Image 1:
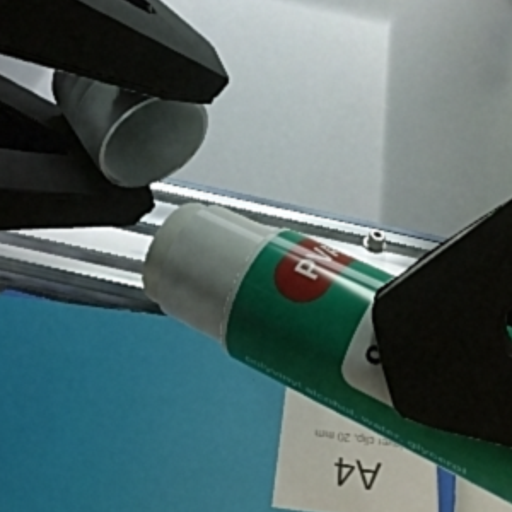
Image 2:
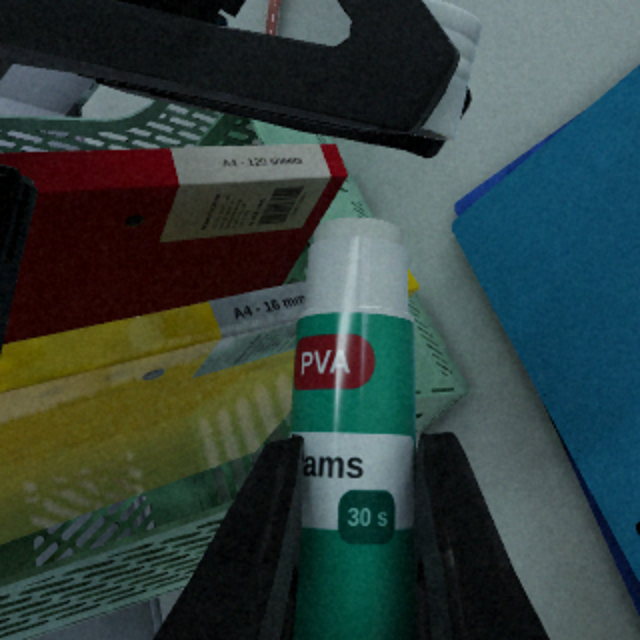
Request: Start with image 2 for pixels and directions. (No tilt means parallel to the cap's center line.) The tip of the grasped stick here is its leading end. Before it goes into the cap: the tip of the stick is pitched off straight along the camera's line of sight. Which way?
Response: Away from the lens

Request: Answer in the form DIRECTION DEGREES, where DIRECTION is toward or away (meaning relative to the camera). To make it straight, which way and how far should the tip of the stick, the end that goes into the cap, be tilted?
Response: toward 24

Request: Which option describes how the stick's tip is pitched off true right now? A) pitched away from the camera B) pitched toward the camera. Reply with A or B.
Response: A

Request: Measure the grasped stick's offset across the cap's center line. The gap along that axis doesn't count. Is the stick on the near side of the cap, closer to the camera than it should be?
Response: No

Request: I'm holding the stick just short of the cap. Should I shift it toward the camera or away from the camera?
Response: I should shift it toward the camera.

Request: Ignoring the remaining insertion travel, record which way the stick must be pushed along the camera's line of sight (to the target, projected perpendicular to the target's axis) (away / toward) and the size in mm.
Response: Toward, 6.9 mm

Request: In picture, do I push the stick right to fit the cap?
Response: Yes

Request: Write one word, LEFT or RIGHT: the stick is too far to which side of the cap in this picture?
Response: LEFT

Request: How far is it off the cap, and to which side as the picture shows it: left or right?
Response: 2.1 mm to the left

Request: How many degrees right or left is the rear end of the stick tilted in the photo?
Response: 12° right.

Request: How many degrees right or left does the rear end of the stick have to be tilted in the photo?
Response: 12° left.
